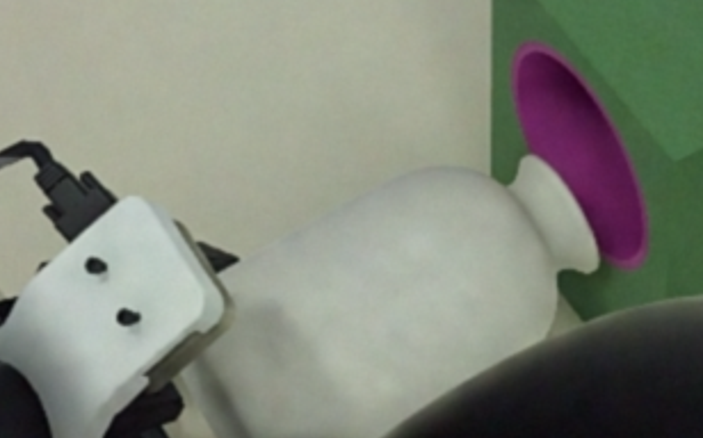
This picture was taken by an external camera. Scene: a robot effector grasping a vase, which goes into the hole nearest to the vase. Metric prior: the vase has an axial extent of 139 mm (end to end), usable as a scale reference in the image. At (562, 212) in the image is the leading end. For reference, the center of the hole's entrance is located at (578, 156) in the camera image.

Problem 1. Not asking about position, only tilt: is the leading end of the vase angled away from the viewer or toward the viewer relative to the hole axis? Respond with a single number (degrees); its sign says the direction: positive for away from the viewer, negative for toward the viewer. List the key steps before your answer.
If it were straight, the vase would be seen about 70° from end-on
It's seen about 75° from end-on
Its back end leans 75 - 70 = 5° away from the viewer, so its leading end points toward the viewer
Final answer: -5
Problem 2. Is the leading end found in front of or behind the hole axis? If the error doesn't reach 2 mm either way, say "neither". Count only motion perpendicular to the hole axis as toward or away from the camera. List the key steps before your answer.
Leading end at (562, 212), hole at (578, 156)
Gap along the axis ≈ 5.0 mm
Pushed straight in, it lands at (574, 206)
Its miss has a component of 25.6 px away from the viewer
Scale that way ≈ 1.03 px/mm
Offset = 25.6 / 1.03 = 24.9 mm
Final answer: Behind
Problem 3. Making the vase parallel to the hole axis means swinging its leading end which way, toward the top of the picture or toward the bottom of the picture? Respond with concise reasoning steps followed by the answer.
Leading end at (562, 212)
50 mm back along its center line: (438, 282)
If it were straight, that would be at (437, 273)
The difference has a component of 8.7 px toward the bottom of the picture
At about 2.95 px/mm, that's 8.7 / 2.95 = 2.9 mm
Its back end leans asin(2.9 / 50) = 3° that way, so its leading end points toward the top of the picture
Final answer: Down
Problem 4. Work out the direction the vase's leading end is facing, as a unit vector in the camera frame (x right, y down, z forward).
[0.86, -0.47, 0.19]
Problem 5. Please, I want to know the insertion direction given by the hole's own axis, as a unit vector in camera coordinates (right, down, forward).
[0.87, -0.41, 0.26]
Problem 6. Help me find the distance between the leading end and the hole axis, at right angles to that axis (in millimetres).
28.8 mm
